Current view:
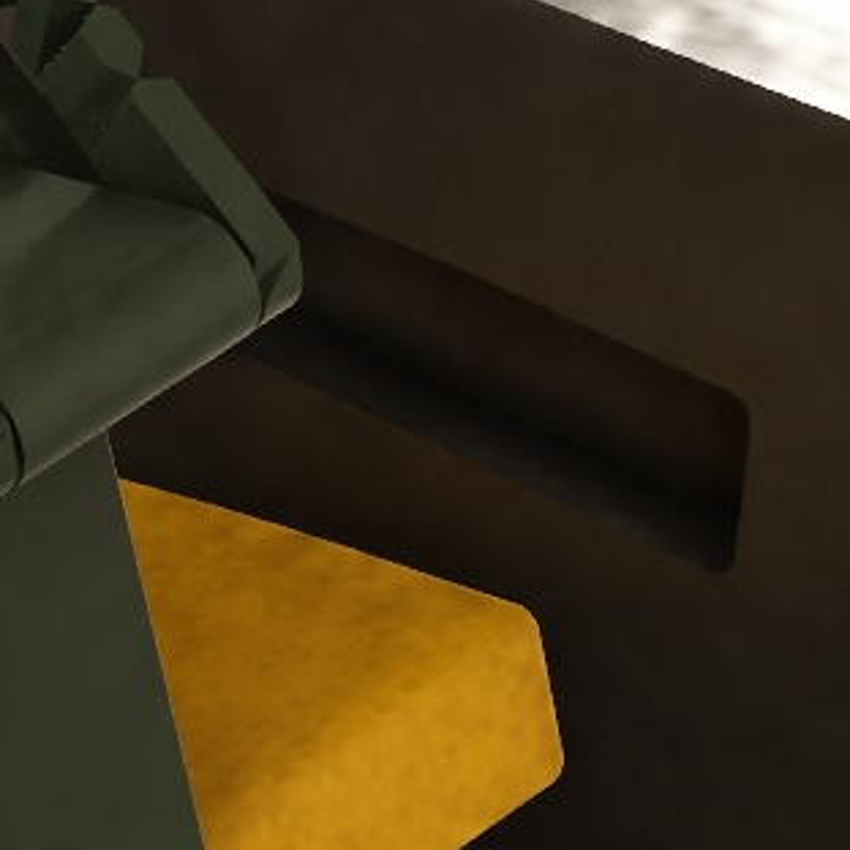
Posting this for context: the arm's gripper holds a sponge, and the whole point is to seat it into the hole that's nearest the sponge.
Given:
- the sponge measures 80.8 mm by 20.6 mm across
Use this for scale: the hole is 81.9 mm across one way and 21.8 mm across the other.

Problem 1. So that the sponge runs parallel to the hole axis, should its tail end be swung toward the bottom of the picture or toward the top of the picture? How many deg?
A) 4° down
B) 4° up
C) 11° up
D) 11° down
B
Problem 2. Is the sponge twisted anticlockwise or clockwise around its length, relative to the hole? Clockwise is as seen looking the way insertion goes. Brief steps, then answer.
Across its leading end, its midline runs from (255,510) to (293,675)
Matched to the hole, that would run from (269,516) to (279,669)
So it's rolled about 12° anticlockwise
So: Anticlockwise
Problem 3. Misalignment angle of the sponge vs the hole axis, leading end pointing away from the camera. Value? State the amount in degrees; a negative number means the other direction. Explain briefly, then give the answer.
If it were straight, the sponge would be seen about 50° from end-on
It's seen about 57° from end-on
Its tail end leans 57 - 50 = 7° further from the camera, so its leading end points nearer to the camera
So: -7
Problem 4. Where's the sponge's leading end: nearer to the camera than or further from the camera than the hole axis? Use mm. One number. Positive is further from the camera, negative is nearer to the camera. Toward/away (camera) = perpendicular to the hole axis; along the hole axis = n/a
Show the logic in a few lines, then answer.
Leading end at (274,594), hole at (432,351)
Gap along the axis ≈ 25.1 mm
Pushed straight in, it lands at (430,508)
Its miss has a component of 74.7 px further from the camera
Scale that way ≈ 6.4 px/mm
Offset = 74.7 / 6.4 = 11.7 mm
So: 11.7
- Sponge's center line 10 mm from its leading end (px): (205,639)
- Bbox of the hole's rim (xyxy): [150, 136, 753, 582]
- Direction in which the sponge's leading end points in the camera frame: [0.64, -0.43, 0.64]
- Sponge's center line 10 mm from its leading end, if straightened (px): (208,630)
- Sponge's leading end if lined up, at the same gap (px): (272,430)
